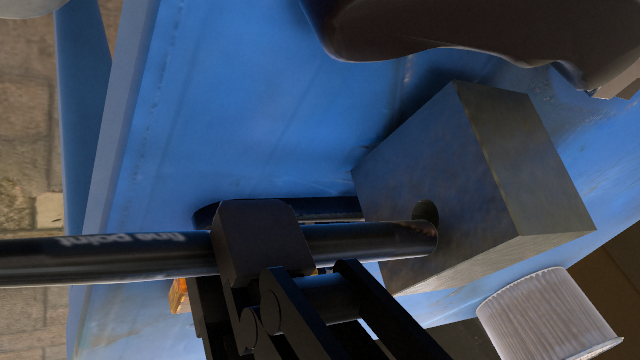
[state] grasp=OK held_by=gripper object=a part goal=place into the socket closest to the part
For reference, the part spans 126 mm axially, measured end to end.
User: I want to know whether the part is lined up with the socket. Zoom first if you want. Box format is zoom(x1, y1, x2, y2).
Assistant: zoom(290, 140, 490, 340)
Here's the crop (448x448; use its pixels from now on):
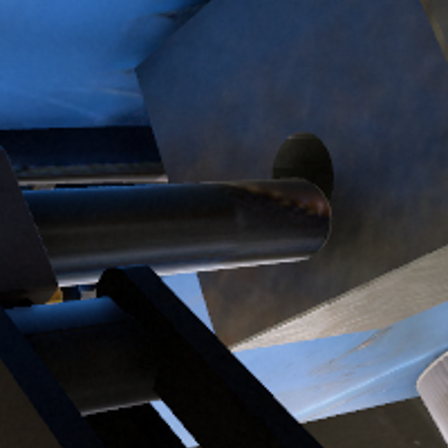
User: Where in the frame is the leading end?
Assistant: [308, 218]
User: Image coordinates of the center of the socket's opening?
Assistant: [301, 175]
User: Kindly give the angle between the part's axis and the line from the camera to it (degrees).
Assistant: 44°
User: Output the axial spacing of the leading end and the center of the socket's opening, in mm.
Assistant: 2.4 mm
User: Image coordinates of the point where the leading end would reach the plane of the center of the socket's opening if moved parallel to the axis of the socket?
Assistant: [320, 217]
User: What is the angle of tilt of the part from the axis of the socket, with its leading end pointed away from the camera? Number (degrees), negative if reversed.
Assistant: 0
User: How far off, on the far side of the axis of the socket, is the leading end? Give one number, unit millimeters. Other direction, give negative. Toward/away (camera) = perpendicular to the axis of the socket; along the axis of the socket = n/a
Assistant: -2.9
